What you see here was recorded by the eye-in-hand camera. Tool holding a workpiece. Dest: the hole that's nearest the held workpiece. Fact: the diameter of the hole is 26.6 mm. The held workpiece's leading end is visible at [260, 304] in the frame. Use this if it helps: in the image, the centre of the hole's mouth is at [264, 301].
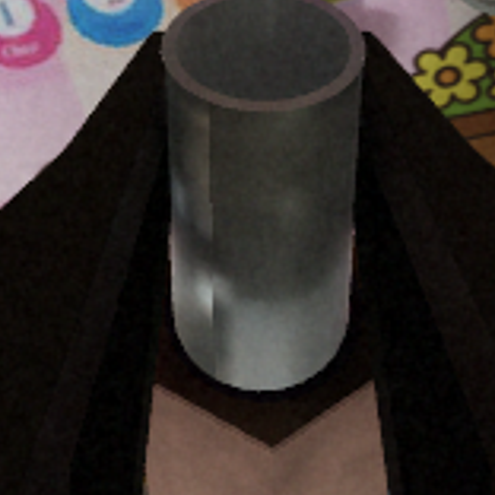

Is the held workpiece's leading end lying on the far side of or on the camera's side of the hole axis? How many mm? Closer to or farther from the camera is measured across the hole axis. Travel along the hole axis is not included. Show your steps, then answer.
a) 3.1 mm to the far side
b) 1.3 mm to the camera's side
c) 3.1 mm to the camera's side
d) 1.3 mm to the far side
Leading end at [260, 304], hole at [264, 301]
Gap along the axis ≈ 3.4 mm
Pushed straight in, it lands at [260, 320]
Its miss has a component of 18.3 px towards the camera
Scale that way ≈ 5.99 px/mm
Offset = 18.3 / 5.99 = 3.1 mm
Answer: c

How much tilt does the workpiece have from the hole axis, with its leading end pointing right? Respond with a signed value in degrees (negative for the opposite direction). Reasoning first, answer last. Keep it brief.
Leading end at [260, 304]
30 mm back along its center line: [262, 146]
If it were straight, that would be at [259, 149]
The difference has a component of 3.2 px right
At about 7.38 px/mm, that's 3.2 / 7.38 = 0.4 mm
Its rear end leans asin(0.4 / 30) = 1° that way, so its leading end points left
Answer: -1

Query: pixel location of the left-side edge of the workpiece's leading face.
[173, 303]

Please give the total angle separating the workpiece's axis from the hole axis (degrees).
1
